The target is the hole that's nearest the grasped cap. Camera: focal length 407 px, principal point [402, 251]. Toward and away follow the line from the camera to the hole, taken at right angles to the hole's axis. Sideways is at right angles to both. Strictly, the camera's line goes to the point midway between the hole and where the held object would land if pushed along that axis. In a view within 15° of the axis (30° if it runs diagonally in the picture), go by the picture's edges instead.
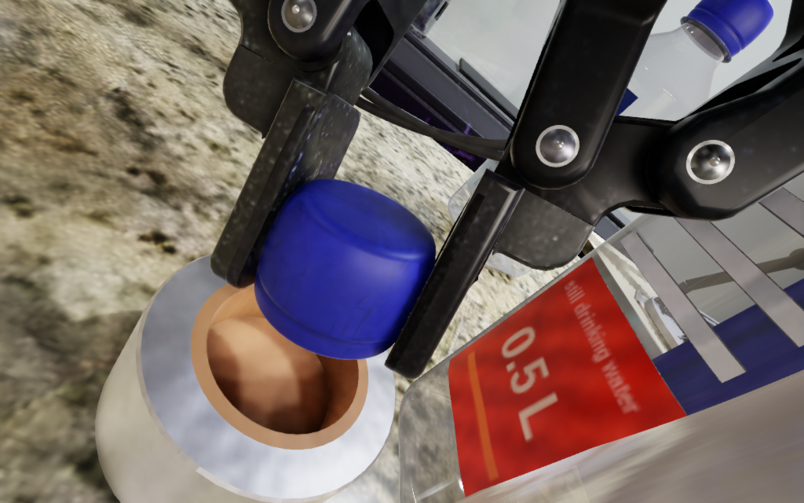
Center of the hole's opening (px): [291, 351]
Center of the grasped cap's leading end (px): [328, 306]
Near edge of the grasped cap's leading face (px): [288, 346]
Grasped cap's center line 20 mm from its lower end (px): [367, 224]
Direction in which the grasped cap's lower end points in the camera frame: [-0.42, 0.80, 0.42]
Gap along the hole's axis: 14.8 mm
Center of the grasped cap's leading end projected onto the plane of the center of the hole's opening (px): [293, 344]
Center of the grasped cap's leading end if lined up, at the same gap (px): [326, 313]
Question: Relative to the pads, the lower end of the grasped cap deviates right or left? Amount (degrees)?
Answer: Left, 0.9°
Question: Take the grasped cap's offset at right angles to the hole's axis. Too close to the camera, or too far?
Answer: Too far.
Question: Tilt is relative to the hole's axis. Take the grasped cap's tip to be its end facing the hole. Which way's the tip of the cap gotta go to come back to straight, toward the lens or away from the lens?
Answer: Away
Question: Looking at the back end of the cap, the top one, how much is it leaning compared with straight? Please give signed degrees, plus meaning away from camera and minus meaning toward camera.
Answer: +4.0°
